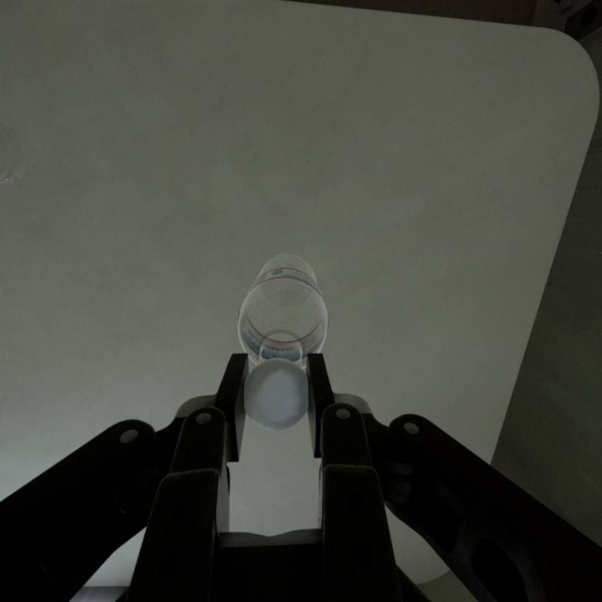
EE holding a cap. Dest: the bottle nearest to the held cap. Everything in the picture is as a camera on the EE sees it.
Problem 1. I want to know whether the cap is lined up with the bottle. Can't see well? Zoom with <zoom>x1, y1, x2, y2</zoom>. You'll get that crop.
<zoom>210, 340, 350, 480</zoom>
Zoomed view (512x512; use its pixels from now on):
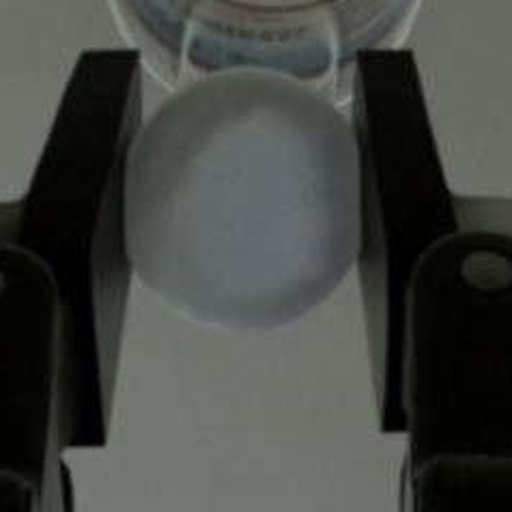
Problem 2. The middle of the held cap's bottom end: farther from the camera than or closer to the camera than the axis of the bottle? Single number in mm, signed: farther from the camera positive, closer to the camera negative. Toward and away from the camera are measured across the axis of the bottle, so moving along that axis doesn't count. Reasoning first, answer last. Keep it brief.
Leading end at (246, 187), bottle at (258, 81)
Gap along the axis ≈ 25.0 mm
Pushed straight on, it lands at (253, 82)
Its miss has a component of 1.2 px farther from the camera
Scale that way ≈ 6.27 px/mm
Offset = 1.2 / 6.27 = 0.2 mm
Answer: 0.2
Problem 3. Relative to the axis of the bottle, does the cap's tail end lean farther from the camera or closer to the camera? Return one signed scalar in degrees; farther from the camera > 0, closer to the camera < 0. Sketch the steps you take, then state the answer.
Leading end at (246, 187)
10 mm back along its center line: (244, 200)
If it were straight, that would be at (242, 241)
The difference has a component of 34.6 px closer to the camera
At about 7.73 px/mm, that's 34.6 / 7.73 = 4.5 mm
Its tail end leans asin(4.5 / 10) = 27° that way, so its leading end points farther from the camera
Answer: -27
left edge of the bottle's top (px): (178, 77)
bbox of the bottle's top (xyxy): [179, 9, 337, 150]
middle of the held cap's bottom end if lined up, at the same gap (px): (251, 186)
